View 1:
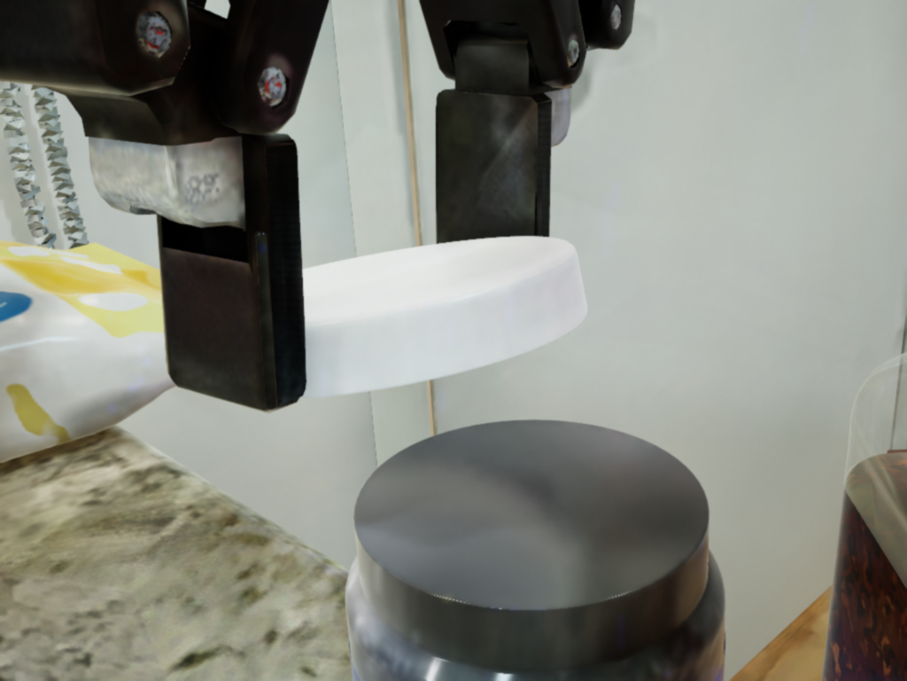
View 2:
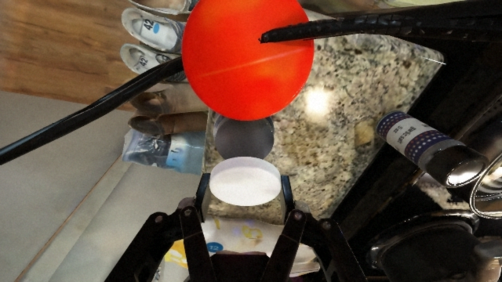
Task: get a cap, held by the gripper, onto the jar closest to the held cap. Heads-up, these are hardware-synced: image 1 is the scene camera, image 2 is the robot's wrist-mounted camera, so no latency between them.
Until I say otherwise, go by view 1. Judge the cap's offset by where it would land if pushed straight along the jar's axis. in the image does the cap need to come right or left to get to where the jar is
right

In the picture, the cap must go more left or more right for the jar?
More right

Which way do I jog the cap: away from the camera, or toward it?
toward

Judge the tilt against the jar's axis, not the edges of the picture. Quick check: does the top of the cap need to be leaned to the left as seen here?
No.

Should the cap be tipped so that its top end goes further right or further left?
right

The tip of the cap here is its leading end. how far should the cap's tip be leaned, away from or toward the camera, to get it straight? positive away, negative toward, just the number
+11°
